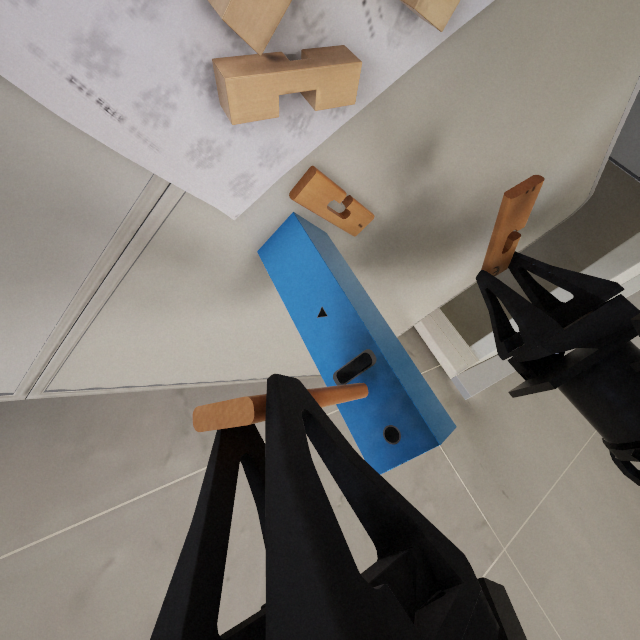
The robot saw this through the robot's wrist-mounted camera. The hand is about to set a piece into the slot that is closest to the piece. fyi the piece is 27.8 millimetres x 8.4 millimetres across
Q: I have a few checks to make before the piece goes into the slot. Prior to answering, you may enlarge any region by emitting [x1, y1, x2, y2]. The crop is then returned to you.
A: [210, 280, 500, 570]
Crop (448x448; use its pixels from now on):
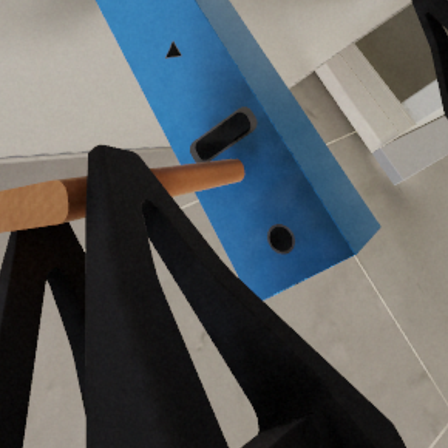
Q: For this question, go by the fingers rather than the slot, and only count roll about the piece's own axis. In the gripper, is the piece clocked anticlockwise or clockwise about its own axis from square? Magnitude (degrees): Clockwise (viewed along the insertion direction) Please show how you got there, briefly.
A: Across its leading end, its midline runs from (207, 163) to (211, 186)
Square in the fingers, that would run from (204, 164) to (215, 185)
So it's rolled about 19° clockwise
Answer: 19 degrees clockwise
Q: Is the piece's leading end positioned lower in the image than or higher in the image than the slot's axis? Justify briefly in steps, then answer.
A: Leading end at (209, 174), slot at (222, 136)
Gap along the axis ≈ 21.7 mm
Pushed straight in, it lands at (235, 169)
Its miss has a component of 34.3 px toward the bottom of the picture
Scale that way ≈ 2.44 px/mm
Offset = 34.3 / 2.44 = 14.1 mm
Answer: Lower
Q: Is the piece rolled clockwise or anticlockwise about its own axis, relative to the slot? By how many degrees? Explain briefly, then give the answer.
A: Across its leading end, its midline runs from (207, 163) to (211, 186)
Matched to the slot, that would run from (204, 164) to (215, 184)
So it's rolled about 20° clockwise
Answer: 20 degrees clockwise
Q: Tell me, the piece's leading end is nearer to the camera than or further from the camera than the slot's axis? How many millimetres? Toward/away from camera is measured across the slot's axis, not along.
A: 3.5 mm nearer
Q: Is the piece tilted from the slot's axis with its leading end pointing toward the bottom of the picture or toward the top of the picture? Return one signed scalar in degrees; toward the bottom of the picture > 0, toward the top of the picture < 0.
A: 1
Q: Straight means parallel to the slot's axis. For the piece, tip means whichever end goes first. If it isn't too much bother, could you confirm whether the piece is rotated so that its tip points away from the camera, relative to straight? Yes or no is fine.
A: Yes
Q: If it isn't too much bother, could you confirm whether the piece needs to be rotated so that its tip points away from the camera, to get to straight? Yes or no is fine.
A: No
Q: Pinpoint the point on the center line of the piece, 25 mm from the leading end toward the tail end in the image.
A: (177, 180)
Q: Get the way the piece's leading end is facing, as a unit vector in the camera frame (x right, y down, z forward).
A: [0.50, 0.13, 0.85]
